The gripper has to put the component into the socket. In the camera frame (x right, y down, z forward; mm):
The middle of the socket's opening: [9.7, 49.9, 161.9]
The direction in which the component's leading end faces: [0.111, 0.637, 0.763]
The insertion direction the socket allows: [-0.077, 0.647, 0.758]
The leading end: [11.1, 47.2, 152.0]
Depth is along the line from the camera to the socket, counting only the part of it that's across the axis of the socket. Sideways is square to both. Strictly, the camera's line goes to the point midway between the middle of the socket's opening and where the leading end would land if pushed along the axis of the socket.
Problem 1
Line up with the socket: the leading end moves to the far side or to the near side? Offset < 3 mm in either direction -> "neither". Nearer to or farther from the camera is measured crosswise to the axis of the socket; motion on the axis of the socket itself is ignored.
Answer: Far side
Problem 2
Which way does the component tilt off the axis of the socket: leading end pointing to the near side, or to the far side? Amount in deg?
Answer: Far side, 4°
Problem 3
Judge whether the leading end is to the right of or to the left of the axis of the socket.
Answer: Right
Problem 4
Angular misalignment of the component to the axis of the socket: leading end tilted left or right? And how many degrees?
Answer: Right, 10°
